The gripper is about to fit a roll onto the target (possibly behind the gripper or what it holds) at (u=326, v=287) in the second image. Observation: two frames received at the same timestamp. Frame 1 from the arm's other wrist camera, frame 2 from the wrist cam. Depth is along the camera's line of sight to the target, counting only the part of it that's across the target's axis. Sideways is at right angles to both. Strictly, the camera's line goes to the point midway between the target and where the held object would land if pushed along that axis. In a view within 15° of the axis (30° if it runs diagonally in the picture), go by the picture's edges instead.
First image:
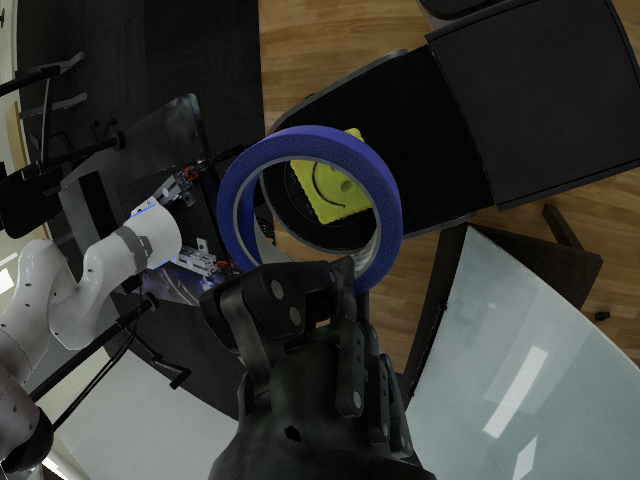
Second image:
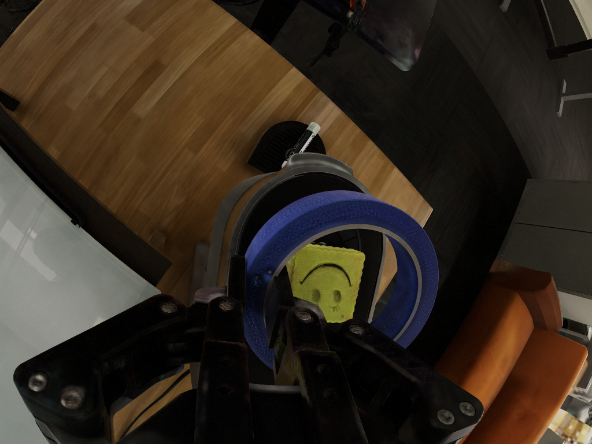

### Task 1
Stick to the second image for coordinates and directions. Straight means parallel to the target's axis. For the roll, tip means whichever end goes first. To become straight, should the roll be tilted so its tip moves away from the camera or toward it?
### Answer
It should be tilted so its tip moves toward the camera.
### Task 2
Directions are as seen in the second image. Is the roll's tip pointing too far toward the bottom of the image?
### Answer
No
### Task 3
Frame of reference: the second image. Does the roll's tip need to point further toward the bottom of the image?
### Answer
Yes
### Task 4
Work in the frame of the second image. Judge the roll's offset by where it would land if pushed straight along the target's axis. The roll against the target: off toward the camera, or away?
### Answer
toward the camera
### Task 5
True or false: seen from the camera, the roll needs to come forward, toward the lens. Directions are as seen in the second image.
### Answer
False
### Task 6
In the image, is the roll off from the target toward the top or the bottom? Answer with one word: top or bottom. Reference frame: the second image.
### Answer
top
